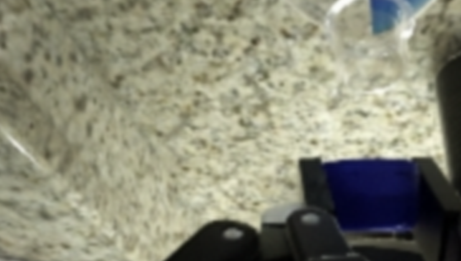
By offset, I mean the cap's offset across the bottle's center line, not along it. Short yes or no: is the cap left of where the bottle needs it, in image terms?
Yes
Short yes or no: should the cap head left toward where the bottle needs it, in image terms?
No
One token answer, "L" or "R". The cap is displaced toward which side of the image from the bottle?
L
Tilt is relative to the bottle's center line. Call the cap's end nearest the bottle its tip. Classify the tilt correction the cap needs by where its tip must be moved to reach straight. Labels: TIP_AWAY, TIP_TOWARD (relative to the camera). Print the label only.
TIP_AWAY
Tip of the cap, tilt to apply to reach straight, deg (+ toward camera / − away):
-26°
